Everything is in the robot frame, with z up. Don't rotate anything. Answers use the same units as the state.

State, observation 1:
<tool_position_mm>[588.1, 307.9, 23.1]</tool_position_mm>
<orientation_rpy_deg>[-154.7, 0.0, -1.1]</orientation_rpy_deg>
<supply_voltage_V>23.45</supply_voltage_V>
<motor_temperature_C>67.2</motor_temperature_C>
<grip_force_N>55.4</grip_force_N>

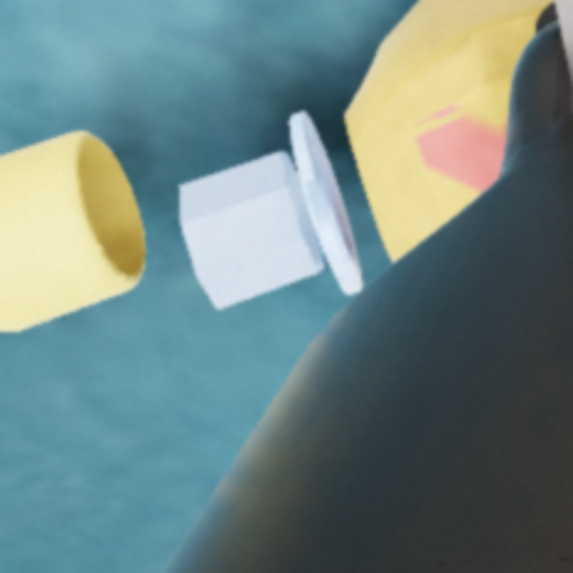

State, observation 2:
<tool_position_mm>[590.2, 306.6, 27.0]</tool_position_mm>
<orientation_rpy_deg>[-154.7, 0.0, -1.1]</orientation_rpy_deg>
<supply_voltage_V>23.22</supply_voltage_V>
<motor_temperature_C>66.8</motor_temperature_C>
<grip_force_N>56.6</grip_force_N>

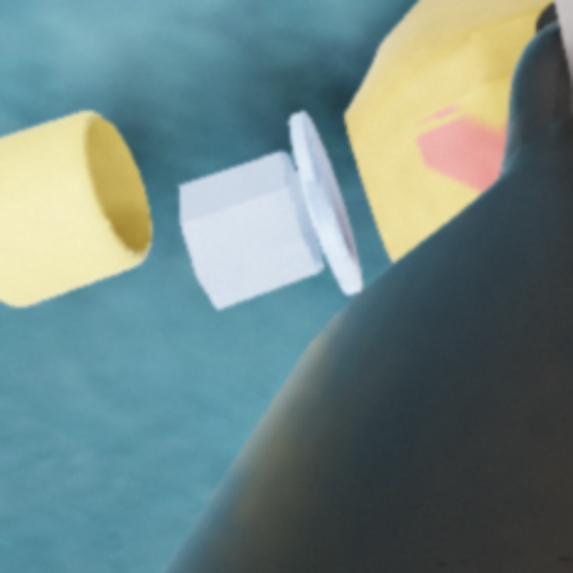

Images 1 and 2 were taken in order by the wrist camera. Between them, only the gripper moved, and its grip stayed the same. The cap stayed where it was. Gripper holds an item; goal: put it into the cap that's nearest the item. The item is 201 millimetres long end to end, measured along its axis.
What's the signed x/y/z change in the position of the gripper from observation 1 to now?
[2.1, -1.3, 3.9]
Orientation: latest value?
[-154.7, 0.0, -1.1]
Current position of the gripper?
[590.2, 306.6, 27.0]
